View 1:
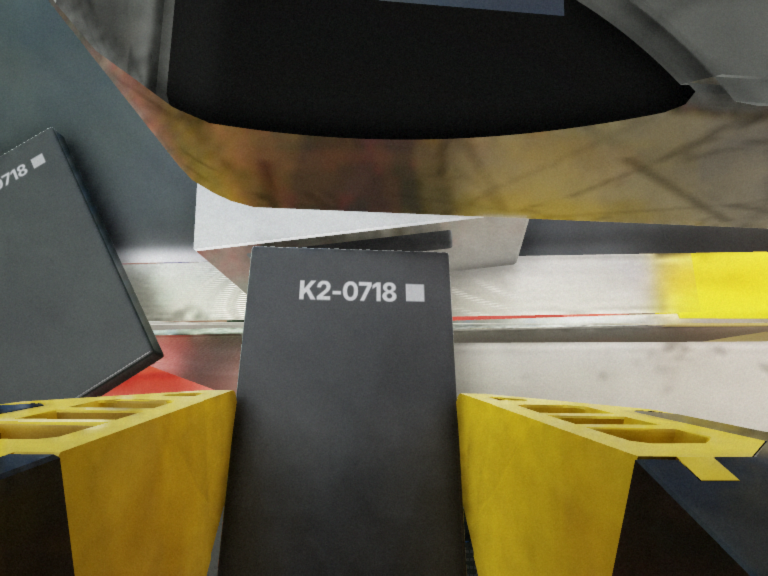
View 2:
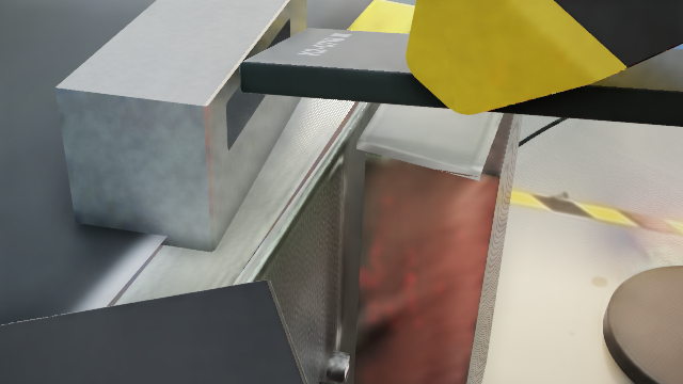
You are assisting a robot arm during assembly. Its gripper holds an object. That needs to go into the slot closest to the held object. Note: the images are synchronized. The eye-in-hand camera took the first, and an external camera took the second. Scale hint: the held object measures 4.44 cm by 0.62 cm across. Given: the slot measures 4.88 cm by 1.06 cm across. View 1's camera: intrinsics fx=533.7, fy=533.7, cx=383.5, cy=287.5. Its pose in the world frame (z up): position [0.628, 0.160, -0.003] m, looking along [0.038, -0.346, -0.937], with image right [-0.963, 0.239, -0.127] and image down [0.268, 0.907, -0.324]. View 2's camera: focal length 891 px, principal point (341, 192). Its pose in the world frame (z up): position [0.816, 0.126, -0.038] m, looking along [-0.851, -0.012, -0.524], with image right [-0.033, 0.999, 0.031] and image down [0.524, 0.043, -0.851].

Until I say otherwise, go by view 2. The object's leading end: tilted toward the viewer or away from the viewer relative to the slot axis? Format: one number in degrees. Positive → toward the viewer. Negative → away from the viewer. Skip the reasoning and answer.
-5
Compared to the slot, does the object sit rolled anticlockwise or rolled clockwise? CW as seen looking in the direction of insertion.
Clockwise
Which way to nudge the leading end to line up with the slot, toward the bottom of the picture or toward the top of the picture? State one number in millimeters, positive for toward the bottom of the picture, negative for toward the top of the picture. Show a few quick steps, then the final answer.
Leading end at (276, 57), slot at (261, 78)
Gap along the axis ≈ 3.1 mm
Pushed straight in, it lands at (262, 55)
Its miss has a component of 23.0 px toward the top of the picture
Scale that way ≈ 4.64 px/mm
Offset = 23.0 / 4.64 = 5.0 mm
=> 5.0
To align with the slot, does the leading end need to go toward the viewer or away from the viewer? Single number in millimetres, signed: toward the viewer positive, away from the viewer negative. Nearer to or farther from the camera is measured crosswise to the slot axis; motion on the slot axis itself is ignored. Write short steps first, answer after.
View 2: leading end at (276, 57), slot at (261, 78)
View 1: leading end at (351, 254), slot at (350, 250)
Let g be the gap along the axis, d the offset away from view 2's camera, and s the offset downward in view 2
s ≈ -4.9 mm
In view 2 it looks 2.7 mm out along the axis: 0.97 g + 0.26 d = 2.7
In view 1 it looks 0.1 mm across the axis (right is positive): 0.97 d - 0.26 s = 0.1
Solving: g = 3.1 mm, d = -1.2 mm
=> -1.2
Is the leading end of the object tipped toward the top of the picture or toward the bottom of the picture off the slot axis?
Down
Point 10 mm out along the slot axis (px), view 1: (352, 289)
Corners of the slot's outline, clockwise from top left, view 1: (245, 253), (452, 229), (452, 247), (260, 269)
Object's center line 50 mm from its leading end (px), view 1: (345, 485)
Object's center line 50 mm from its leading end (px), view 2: (511, 72)
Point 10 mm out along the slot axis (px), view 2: (306, 83)
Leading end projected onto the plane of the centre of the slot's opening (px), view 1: (350, 241)
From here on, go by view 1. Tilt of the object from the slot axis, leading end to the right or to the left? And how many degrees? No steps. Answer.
Right, 4 deg
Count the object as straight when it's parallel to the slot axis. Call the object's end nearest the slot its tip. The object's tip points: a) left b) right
b
